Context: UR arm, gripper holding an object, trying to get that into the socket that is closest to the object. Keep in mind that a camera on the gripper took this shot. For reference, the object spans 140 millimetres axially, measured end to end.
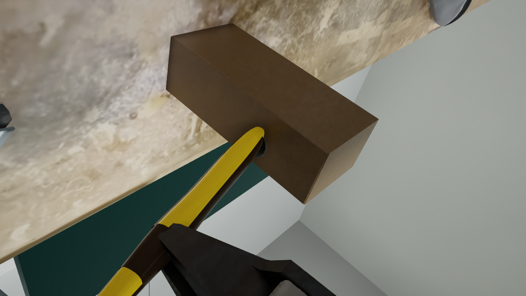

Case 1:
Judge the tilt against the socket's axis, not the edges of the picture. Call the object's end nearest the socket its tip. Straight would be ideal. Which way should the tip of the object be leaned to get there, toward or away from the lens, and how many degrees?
Toward the lens, 10°

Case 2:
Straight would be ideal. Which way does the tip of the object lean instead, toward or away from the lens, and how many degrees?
Away from the lens, 10°

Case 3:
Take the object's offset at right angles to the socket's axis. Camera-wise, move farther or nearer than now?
Farther

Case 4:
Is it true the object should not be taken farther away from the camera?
No

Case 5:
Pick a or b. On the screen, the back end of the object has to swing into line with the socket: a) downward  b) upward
b

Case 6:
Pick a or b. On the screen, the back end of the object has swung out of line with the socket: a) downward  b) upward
a

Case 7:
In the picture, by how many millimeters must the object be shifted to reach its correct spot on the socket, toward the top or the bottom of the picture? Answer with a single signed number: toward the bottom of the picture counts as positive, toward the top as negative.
+3.4 mm

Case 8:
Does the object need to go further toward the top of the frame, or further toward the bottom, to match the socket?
Further toward the bottom
